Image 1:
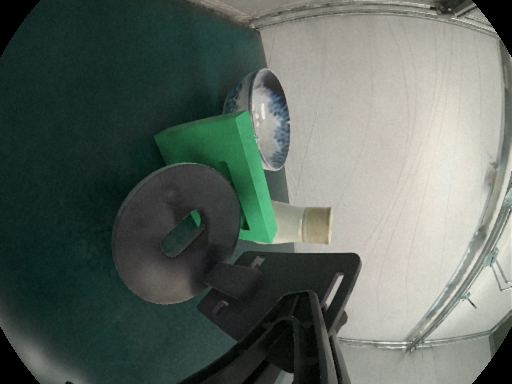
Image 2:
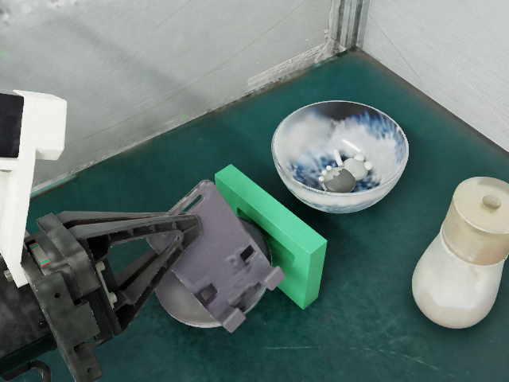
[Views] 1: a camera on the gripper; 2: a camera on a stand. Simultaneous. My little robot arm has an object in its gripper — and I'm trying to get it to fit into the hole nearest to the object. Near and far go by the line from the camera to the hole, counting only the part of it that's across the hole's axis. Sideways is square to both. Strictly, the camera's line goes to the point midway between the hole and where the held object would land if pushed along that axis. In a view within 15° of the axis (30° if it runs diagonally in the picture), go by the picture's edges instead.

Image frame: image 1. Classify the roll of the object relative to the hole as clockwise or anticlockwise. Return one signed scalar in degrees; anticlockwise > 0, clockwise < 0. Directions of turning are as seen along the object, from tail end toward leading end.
-1

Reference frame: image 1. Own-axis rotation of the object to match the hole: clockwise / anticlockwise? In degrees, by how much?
anticlockwise, 1 degree

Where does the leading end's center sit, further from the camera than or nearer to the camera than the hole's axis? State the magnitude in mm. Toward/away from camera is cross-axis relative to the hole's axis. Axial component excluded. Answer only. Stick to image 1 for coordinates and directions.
nearer, 9 mm

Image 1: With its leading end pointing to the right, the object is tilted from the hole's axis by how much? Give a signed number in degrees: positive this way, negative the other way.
9

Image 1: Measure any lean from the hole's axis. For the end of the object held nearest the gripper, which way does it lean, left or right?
left

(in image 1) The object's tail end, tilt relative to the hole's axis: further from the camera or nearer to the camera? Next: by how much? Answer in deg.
further, 11 degrees

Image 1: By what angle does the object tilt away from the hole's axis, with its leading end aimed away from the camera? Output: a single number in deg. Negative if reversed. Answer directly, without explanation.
-11
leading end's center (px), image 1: (234, 194)
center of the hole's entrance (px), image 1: (233, 199)
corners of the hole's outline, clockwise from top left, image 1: (213, 161), (225, 160), (250, 230), (239, 229)
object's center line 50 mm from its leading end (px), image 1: (179, 246)
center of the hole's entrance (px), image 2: (264, 234)
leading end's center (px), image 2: (254, 226)
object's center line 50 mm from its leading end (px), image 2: (206, 274)
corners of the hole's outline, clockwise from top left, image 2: (237, 206), (295, 255), (294, 263), (237, 214)
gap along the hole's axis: 3 mm
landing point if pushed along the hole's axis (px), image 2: (258, 224)
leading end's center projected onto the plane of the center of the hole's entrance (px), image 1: (236, 191)
